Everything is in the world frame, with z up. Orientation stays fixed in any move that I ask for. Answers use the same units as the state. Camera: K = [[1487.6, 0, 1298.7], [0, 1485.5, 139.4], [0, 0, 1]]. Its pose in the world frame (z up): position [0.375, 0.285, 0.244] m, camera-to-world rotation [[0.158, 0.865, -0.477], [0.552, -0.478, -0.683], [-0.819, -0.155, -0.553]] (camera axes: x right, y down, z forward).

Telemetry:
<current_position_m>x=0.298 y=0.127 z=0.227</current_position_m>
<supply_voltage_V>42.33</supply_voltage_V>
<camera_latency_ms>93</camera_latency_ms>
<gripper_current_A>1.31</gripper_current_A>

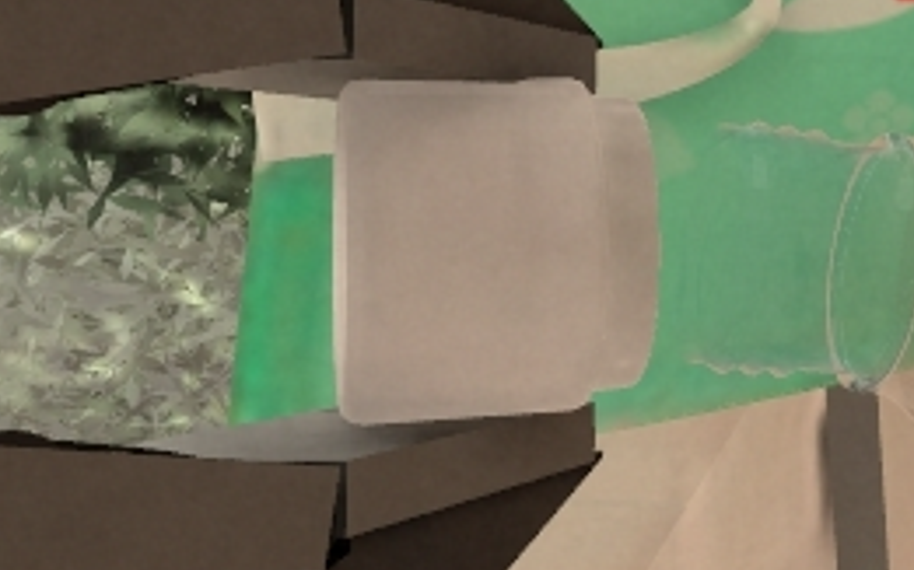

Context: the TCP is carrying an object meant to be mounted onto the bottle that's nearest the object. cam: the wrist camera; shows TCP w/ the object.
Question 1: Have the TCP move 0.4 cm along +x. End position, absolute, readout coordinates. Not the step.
x=0.302 y=0.127 z=0.227
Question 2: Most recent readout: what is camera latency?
93 ms
